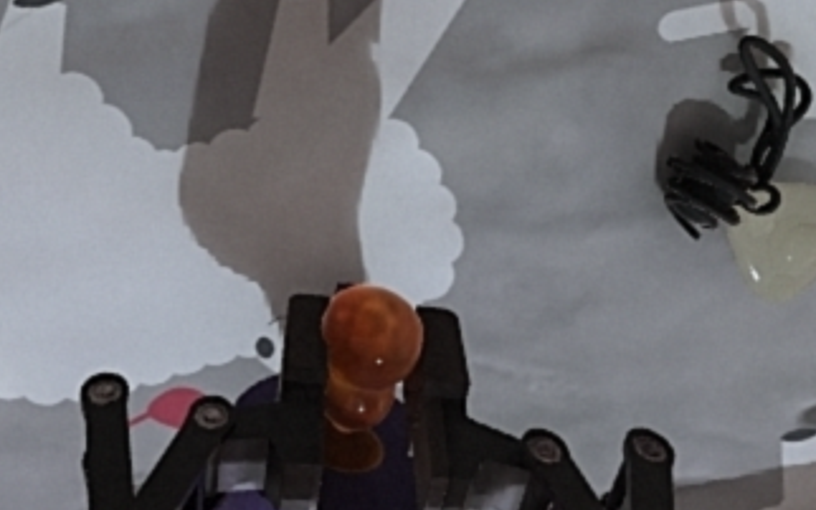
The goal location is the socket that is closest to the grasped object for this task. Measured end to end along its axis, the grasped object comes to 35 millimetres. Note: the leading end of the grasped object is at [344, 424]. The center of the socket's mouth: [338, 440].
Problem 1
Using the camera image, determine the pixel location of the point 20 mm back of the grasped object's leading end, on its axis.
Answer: [363, 360]
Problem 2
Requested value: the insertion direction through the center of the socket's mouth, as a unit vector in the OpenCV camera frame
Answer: [-0.21, 0.95, 0.24]
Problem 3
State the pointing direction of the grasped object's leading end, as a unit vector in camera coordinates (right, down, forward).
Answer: [-0.14, 0.82, 0.55]
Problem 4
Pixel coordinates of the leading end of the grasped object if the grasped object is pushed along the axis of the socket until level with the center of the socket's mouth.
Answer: [342, 433]
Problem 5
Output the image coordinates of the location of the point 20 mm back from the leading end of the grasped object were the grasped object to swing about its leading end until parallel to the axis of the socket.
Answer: [368, 335]
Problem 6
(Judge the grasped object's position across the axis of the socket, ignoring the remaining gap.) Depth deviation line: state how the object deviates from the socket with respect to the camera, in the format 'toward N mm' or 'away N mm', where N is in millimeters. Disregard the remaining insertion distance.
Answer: away 3 mm
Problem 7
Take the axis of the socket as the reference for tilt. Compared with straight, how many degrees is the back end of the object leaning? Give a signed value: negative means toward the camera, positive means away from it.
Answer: -20°
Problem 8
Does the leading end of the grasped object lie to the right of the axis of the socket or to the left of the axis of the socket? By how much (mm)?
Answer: 0 mm
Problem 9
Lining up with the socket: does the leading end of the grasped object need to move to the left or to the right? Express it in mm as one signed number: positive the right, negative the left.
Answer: 0
